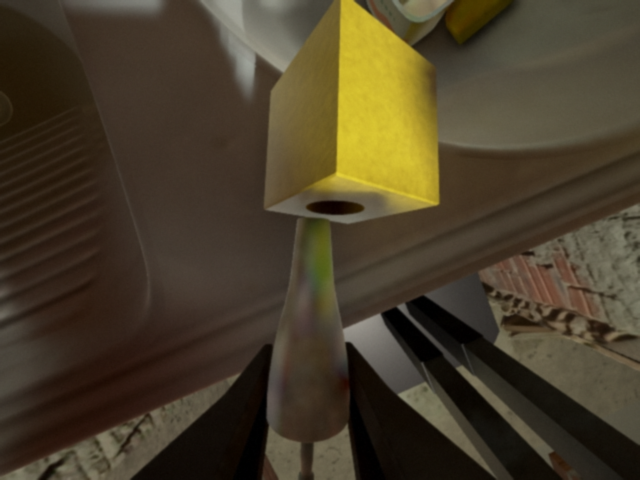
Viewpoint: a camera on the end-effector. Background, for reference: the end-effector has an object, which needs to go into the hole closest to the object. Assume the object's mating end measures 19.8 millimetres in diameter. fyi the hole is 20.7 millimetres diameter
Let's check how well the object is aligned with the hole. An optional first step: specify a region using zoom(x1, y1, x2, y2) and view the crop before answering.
zoom(130, 120, 450, 440)
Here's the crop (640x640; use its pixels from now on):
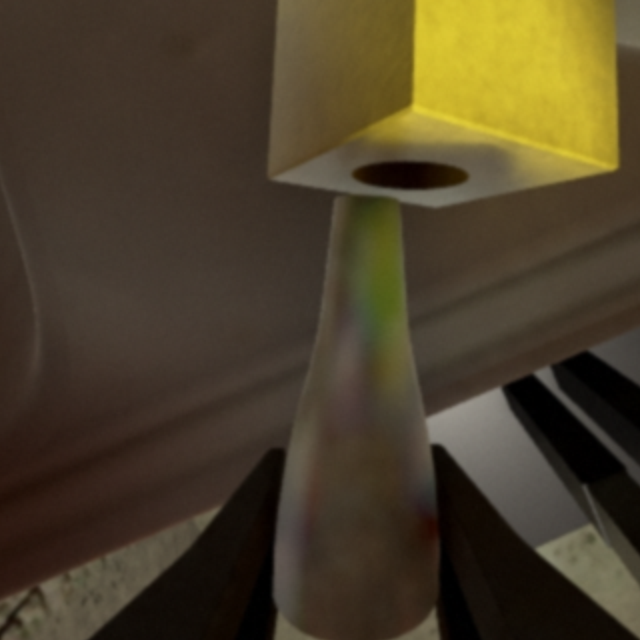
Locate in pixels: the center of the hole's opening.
(409, 177)
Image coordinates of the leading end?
(367, 198)
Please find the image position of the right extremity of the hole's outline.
(468, 178)
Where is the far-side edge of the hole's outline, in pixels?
(407, 190)
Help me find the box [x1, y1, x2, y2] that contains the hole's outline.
[351, 160, 469, 190]
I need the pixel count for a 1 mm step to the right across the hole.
5.7
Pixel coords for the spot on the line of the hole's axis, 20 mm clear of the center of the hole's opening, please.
(407, 290)
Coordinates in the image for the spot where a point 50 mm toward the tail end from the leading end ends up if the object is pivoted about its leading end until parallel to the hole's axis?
(357, 484)
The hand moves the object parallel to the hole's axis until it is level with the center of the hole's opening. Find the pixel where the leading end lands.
(368, 180)
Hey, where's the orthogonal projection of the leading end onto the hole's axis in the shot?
(409, 195)
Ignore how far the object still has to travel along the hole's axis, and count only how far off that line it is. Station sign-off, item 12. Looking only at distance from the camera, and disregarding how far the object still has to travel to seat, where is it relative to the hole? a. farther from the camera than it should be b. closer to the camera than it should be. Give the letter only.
a
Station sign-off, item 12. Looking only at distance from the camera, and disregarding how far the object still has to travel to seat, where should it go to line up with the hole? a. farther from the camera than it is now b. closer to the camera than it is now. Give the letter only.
b
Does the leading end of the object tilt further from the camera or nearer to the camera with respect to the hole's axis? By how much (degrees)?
Nearer, 5°
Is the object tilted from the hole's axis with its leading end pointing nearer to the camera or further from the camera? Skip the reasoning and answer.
Nearer
